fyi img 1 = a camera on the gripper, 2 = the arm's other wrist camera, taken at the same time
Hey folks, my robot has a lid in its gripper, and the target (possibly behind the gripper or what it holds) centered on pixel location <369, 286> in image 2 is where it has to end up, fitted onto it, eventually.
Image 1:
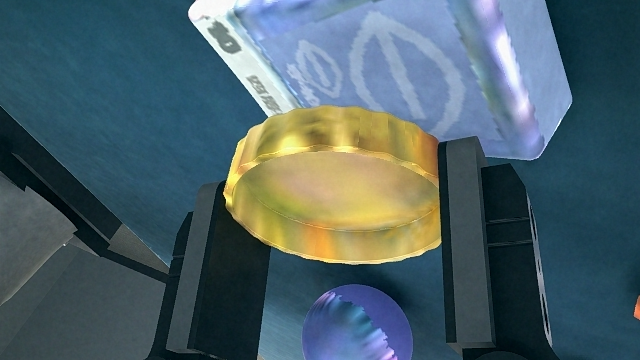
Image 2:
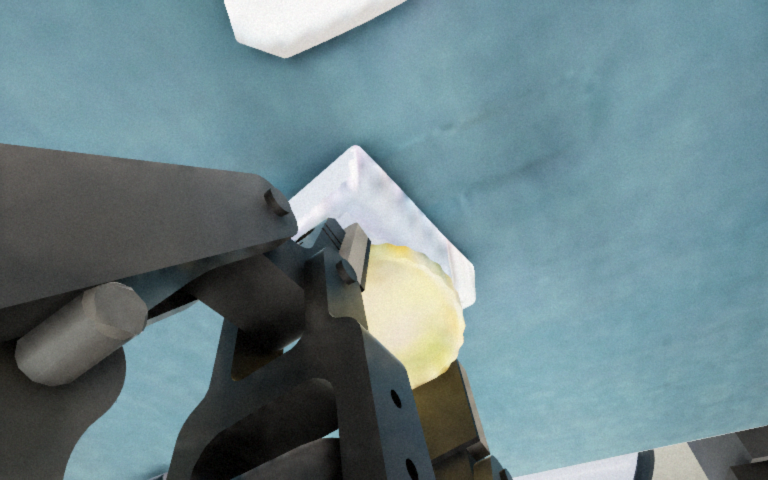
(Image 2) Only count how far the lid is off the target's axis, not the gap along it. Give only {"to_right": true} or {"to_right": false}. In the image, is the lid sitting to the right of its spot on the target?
{"to_right": true}
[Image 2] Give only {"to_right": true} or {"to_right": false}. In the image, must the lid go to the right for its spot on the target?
{"to_right": false}
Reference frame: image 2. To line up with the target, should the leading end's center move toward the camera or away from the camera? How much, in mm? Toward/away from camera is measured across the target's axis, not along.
7.9 mm away
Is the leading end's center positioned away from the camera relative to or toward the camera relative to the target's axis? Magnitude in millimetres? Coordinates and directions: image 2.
7.9 mm toward
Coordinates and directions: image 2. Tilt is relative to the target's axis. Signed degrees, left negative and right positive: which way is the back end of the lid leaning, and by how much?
-6°
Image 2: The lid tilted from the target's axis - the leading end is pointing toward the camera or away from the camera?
away
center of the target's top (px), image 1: (350, 85)
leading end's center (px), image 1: (343, 176)
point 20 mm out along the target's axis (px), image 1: (310, 153)
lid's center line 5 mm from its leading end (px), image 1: (341, 195)
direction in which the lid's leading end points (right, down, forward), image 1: [0.11, -0.84, 0.54]
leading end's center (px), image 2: (385, 311)
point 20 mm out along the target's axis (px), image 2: (369, 331)
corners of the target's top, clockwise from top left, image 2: (246, 265), (351, 186), (478, 305), (381, 355)
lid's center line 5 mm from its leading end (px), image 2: (384, 320)
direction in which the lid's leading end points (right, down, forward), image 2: [0.08, -0.36, 0.93]
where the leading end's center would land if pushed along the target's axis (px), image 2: (383, 270)
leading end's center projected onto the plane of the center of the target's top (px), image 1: (376, 113)
